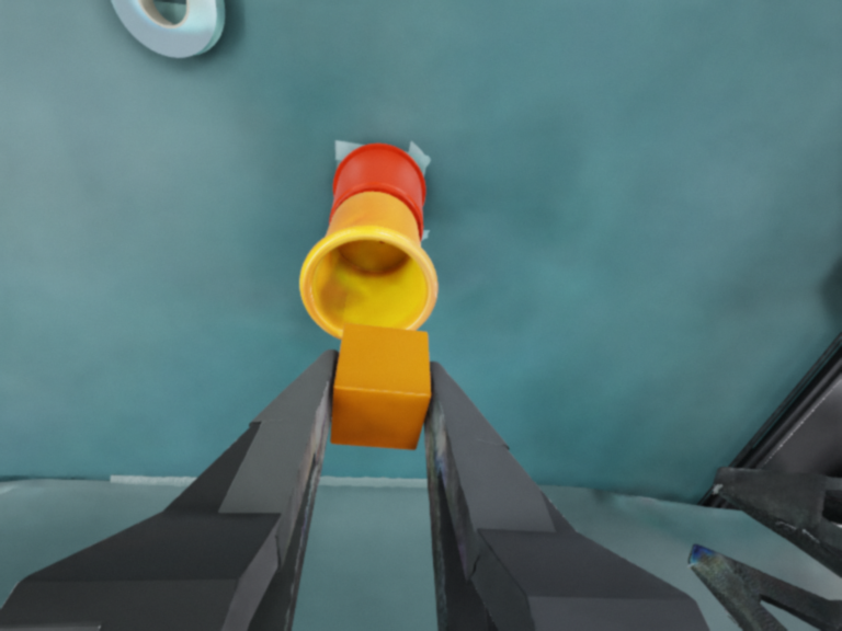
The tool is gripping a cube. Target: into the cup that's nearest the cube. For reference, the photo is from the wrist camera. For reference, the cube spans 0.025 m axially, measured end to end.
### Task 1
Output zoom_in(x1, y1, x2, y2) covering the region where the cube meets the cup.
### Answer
zoom_in(180, 40, 570, 430)
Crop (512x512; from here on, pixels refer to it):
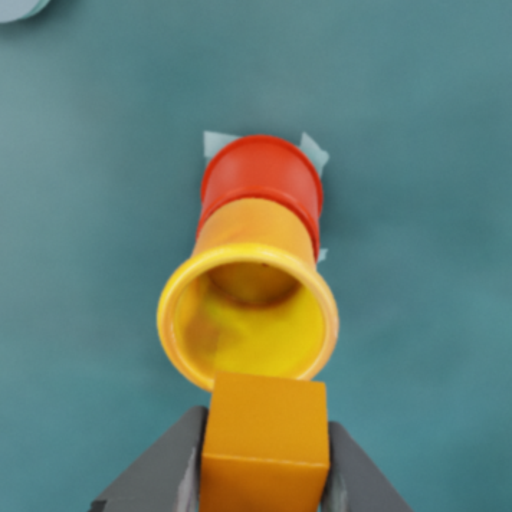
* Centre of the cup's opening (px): (248, 332)
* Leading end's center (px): (265, 413)
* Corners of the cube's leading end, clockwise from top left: (216, 368), (325, 381), (308, 453), (210, 443)
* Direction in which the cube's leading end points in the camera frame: [-0.02, -0.64, 0.77]
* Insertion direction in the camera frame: [-0.05, -0.57, 0.82]
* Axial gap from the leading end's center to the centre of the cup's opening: 55.7 mm

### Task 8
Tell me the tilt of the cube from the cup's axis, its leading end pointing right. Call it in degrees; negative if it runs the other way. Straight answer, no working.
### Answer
1

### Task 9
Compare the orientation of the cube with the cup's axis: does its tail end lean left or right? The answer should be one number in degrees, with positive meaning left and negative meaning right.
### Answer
1

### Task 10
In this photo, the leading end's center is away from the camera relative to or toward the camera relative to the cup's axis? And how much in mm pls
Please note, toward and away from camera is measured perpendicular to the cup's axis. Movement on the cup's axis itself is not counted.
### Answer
Toward, 12.9 mm

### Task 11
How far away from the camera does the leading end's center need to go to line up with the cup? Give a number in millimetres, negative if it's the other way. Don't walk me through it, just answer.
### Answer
12.9

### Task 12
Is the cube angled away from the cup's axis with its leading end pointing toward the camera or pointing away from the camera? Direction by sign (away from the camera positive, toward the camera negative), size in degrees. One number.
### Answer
-5

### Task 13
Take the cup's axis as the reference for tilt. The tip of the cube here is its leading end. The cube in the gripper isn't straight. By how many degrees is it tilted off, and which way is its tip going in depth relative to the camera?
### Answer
5°, tip toward the camera
